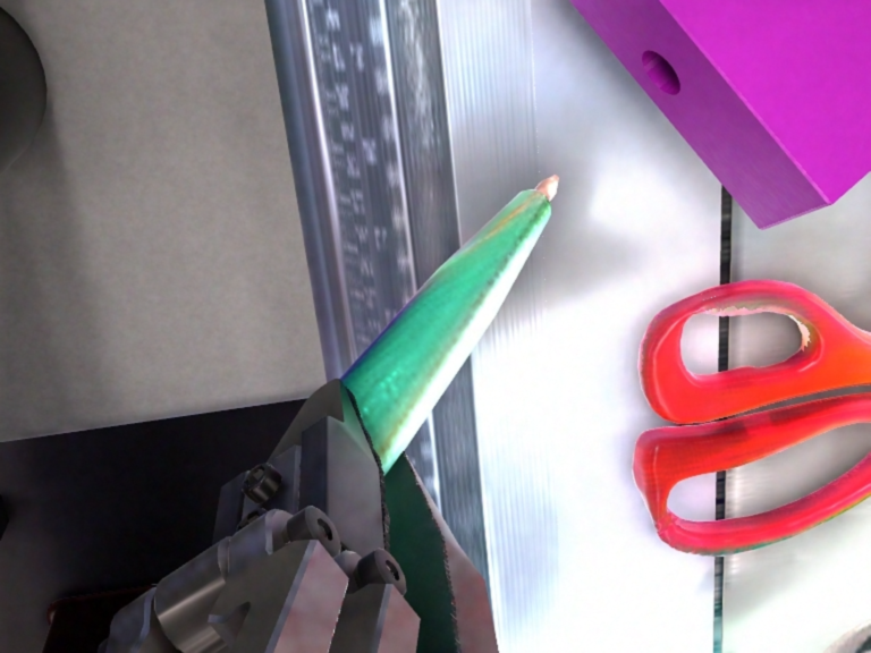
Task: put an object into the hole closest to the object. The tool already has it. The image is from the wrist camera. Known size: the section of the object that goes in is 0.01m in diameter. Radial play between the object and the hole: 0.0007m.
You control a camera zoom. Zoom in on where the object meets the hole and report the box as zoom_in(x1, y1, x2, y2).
zoom_in(421, 0, 871, 450)
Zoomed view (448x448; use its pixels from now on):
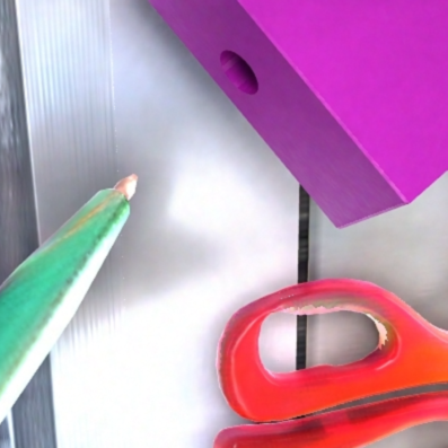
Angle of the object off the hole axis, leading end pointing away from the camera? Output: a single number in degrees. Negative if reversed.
+21
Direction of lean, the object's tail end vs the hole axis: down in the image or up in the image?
Down
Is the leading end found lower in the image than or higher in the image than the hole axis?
Lower
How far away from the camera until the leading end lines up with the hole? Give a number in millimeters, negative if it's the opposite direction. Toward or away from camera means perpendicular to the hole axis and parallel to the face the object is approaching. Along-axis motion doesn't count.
+0.7
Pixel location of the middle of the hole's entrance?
(238, 72)
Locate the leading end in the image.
(134, 176)
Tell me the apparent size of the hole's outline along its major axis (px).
54 px
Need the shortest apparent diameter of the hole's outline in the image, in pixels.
24 px
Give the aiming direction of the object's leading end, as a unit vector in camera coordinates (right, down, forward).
[0.55, -0.70, 0.46]
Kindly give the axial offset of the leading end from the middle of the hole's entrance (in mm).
32.9 mm
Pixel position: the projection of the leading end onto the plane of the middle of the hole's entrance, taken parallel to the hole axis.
(248, 81)
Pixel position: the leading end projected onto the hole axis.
(125, 166)
